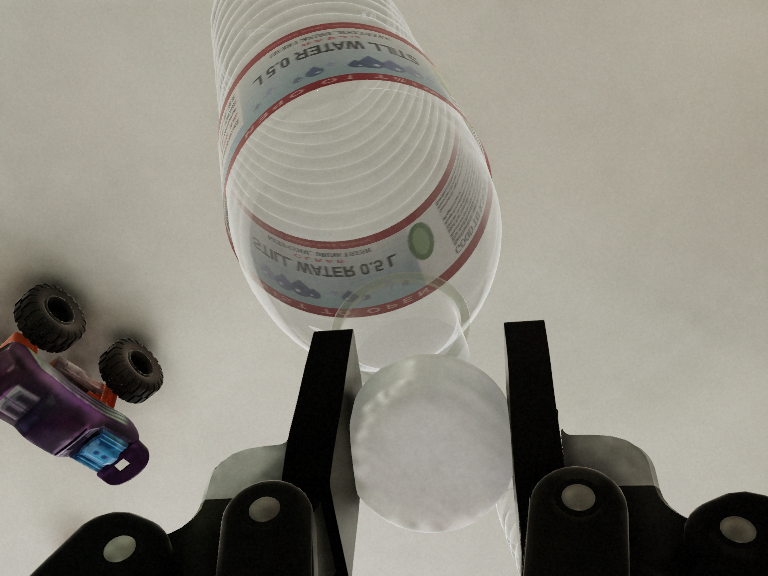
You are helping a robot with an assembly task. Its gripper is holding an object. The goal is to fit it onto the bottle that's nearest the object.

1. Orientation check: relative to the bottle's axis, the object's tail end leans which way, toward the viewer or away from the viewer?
toward
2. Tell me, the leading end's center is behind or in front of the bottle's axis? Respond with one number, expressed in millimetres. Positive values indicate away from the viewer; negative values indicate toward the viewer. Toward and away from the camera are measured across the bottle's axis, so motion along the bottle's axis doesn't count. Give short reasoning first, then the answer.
Leading end at (431, 430), bottle at (411, 365)
Gap along the axis ≈ 17.1 mm
Pushed straight on, it lands at (411, 367)
Its miss has a component of 1.9 px away from the viewer
Scale that way ≈ 4.04 px/mm
Offset = 1.9 / 4.04 = 0.5 mm
=> +0.5
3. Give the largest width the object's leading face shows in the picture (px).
165 px
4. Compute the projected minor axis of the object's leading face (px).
150 px
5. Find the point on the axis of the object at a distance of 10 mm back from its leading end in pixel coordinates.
(429, 456)
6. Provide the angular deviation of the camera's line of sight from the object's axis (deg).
25°
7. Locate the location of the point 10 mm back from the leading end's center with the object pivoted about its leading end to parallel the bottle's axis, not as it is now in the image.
(444, 472)
